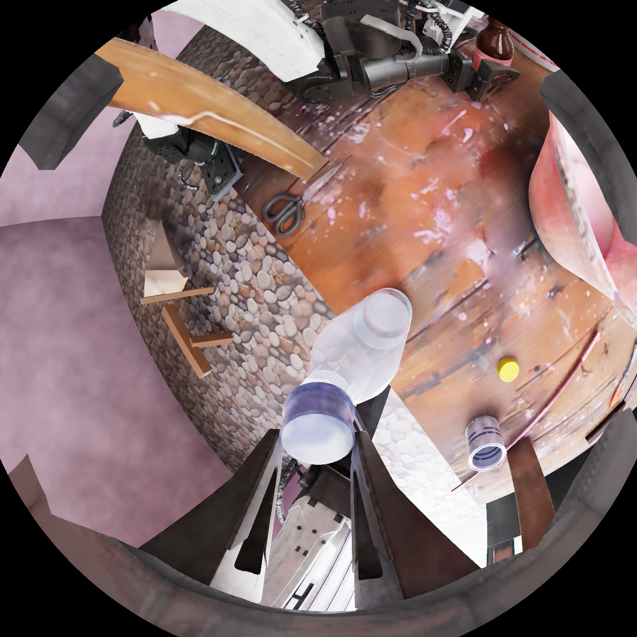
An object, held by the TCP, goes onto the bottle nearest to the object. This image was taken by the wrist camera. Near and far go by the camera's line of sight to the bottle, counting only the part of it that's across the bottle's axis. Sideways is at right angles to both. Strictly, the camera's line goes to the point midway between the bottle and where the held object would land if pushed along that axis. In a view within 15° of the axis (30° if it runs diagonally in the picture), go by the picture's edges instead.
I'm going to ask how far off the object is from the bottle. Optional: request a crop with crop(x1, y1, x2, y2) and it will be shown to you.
crop(260, 360, 370, 470)
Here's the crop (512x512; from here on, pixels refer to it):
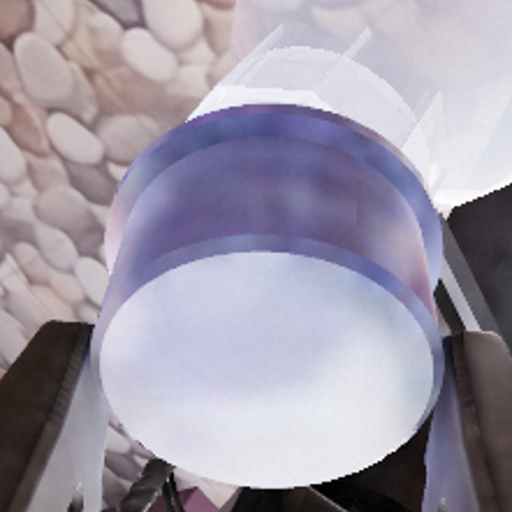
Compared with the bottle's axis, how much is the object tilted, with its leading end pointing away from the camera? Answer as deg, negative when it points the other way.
+13
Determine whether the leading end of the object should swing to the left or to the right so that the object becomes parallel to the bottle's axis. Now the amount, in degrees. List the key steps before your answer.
Leading end at (273, 246)
20 mm back along its center line: (265, 381)
If it were straight, that would be at (176, 368)
The difference has a component of 76.3 px to the right
At about 11.7 px/mm, that's 76.3 / 11.7 = 6.5 mm
Its rear end leans asin(6.5 / 20) = 19° that way, so its leading end points to the left
So: 19° right
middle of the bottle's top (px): (282, 196)
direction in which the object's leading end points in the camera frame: [0.03, -0.23, 0.97]
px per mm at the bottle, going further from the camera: 7.1
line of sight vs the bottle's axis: 41°
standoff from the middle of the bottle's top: 7.3 mm
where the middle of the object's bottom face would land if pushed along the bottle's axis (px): (303, 208)
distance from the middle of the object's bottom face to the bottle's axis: 2.5 mm
